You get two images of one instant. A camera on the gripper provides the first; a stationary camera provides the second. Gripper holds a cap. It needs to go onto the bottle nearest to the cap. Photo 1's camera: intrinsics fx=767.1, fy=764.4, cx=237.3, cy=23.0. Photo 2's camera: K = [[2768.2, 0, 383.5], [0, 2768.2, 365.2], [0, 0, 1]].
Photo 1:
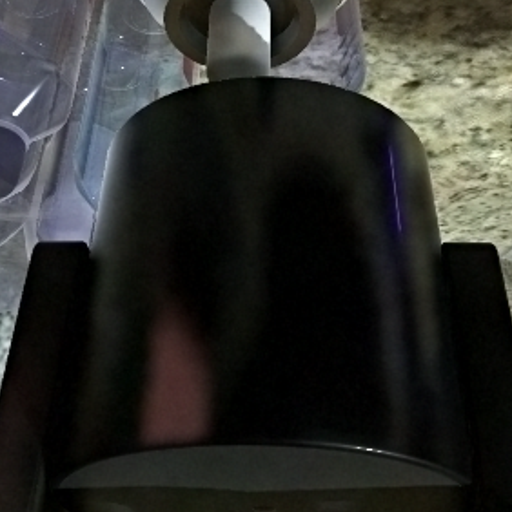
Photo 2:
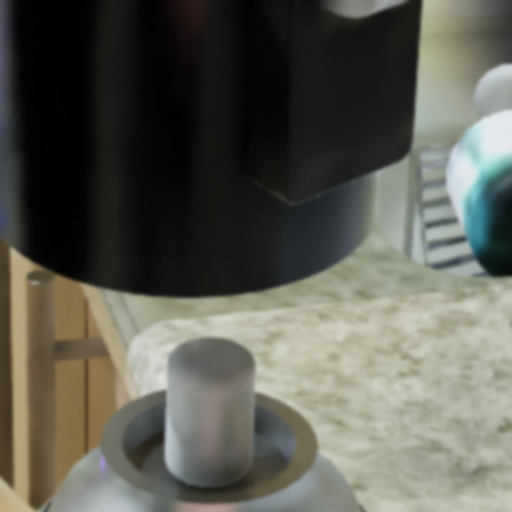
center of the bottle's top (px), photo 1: (238, 78)
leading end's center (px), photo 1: (265, 178)
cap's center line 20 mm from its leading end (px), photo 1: (265, 296)
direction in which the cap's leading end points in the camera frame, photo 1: [0.03, -0.72, 0.70]
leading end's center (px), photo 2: (182, 198)
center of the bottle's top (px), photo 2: (211, 355)
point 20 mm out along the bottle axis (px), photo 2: (214, 225)
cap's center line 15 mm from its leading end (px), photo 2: (184, 96)
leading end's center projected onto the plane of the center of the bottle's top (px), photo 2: (180, 343)
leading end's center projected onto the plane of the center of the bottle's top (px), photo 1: (265, 73)
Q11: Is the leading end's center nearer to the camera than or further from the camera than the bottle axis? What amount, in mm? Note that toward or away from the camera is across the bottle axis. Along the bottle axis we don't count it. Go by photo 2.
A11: further, 3.0 mm
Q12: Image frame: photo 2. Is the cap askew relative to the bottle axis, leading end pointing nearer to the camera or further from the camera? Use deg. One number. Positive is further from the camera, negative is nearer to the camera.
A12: 1
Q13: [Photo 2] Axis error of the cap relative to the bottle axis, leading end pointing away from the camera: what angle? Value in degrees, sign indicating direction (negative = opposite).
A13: 1
